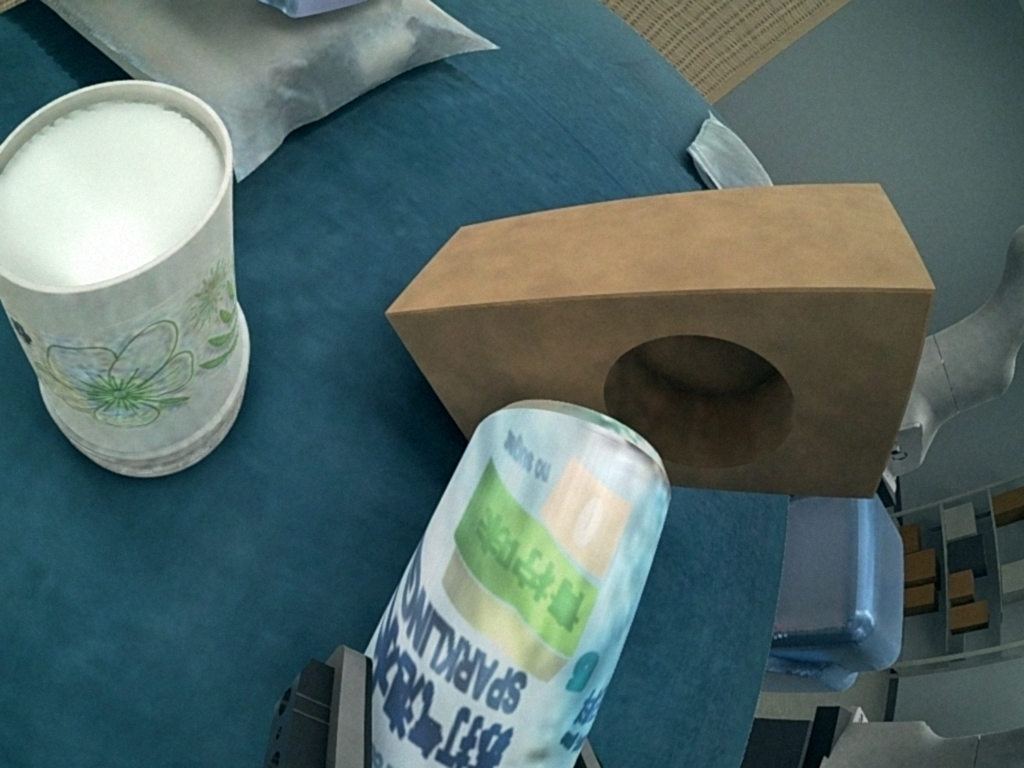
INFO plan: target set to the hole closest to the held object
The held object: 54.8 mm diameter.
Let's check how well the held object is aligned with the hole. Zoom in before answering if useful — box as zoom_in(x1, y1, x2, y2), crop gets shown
zoom_in(300, 168, 900, 768)
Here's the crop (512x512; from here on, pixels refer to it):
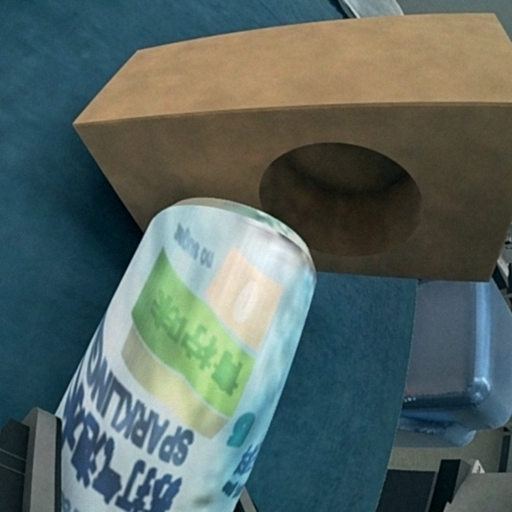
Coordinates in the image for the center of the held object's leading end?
(238, 241)
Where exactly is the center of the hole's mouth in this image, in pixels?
(339, 207)
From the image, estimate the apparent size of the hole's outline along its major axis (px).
165 px
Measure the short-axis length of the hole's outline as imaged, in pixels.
112 px
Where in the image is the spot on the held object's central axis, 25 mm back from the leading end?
(209, 312)
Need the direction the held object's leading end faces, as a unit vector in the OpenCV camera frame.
[0.39, -0.79, 0.48]
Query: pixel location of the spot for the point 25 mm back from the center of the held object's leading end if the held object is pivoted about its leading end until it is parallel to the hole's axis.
(211, 309)
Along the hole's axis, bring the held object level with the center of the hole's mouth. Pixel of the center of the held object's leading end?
(254, 198)
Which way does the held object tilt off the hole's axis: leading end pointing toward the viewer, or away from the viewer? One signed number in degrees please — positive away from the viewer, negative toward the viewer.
-7
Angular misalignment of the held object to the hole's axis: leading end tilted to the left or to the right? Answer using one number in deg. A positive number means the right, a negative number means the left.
1
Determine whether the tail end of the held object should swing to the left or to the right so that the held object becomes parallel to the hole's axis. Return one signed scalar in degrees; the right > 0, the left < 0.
1
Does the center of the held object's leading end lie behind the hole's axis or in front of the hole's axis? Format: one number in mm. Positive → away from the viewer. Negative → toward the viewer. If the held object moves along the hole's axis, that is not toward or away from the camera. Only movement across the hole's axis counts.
6.9
